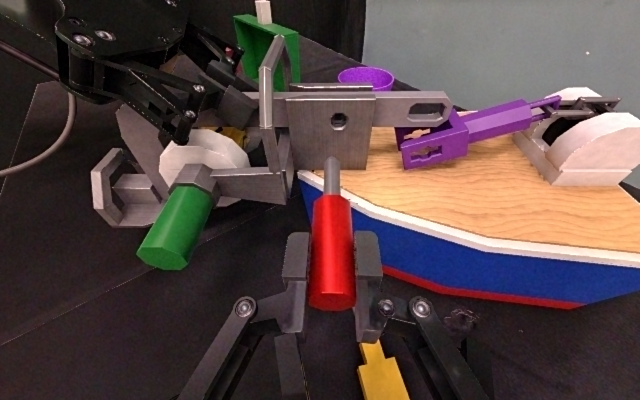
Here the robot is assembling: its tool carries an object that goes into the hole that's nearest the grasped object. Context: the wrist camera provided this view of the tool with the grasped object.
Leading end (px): [331, 159]
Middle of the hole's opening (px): [338, 121]
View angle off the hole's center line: 30°
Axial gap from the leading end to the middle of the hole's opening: 26.1 mm
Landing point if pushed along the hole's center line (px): [331, 132]
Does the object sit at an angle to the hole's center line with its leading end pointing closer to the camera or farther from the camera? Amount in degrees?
Closer, 1°
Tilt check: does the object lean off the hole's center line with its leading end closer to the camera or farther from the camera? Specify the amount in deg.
Closer, 1°
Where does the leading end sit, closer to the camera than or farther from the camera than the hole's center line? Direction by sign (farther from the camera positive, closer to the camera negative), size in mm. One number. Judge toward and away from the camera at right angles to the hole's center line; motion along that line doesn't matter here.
+7.2
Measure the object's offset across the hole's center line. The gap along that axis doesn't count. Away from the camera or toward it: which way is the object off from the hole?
away
